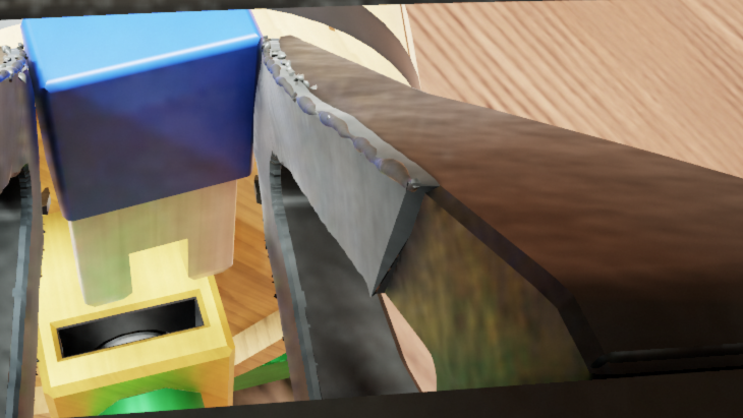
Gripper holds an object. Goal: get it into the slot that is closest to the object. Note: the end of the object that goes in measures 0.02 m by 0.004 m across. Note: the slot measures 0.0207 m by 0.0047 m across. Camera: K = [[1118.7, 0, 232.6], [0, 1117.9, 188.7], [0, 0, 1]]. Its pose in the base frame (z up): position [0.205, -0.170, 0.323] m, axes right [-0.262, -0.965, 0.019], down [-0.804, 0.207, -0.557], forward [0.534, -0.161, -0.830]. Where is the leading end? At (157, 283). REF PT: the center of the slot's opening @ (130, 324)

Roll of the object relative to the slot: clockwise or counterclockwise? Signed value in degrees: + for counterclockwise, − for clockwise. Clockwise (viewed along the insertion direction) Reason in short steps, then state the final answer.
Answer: Across its leading end, its midline runs from (87, 302) to (224, 265)
Matched to the slot, that would run from (86, 299) to (225, 268)
So it's rolled about 3° counterclockwise
Answer: 3

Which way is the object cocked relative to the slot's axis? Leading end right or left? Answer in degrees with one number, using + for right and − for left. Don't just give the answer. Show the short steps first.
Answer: Leading end at (157, 283)
50 mm back along its center line: (141, 30)
If it were straight, that would be at (137, 30)
The difference has a component of 4.2 px right
At about 10.43 px/mm, that's 4.2 / 10.43 = 0.4 mm
Its top leans asin(0.4 / 50) = 0° that way
Answer: 0

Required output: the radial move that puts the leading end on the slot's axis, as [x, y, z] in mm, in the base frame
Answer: [2.7, 4.0, 0.0]

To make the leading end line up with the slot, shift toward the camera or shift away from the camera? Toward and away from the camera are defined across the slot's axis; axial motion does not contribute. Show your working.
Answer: Leading end at (157, 283), slot at (130, 324)
Gap along the axis ≈ 15.2 mm
Pushed straight in, it lands at (161, 334)
Its miss has a component of 13.6 px toward the camera
Scale that way ≈ 6.2 px/mm
Offset = 13.6 / 6.2 = 2.2 mm
Answer: Away

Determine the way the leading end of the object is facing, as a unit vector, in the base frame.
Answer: [0.00, 0.01, -1.00]

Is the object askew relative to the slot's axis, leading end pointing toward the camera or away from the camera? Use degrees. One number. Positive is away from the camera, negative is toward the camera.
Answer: 0

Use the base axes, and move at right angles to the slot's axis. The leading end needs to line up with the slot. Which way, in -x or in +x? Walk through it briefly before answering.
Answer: Move right ≈ -4.3 mm, along [-0.13, -0.99, 0.00]
Move away from the camera ≈ 2.2 mm, along [0.99, -0.13, 0.00]
x: -4.3 × -0.13 + 2.2 × 0.99 = 2.7 mm
Answer: +x

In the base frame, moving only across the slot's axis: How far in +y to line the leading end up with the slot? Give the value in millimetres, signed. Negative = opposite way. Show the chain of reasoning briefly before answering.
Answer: Move right ≈ -4.3 mm, along [-0.13, -0.99, 0.00]
Move away from the camera ≈ 2.2 mm, along [0.99, -0.13, 0.00]
y: -4.3 × -0.99 + 2.2 × -0.13 = 4.0 mm
Answer: 4.0

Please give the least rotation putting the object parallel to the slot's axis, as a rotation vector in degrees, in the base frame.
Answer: [0, 0, 0]
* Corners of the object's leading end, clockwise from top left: (84, 292), (221, 256), (228, 274), (90, 312)
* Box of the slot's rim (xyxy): [53, 292, 206, 358]
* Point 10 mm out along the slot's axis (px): (125, 291)
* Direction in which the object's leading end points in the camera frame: [-0.03, 0.56, 0.83]
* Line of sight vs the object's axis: 29°
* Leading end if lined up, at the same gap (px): (123, 272)
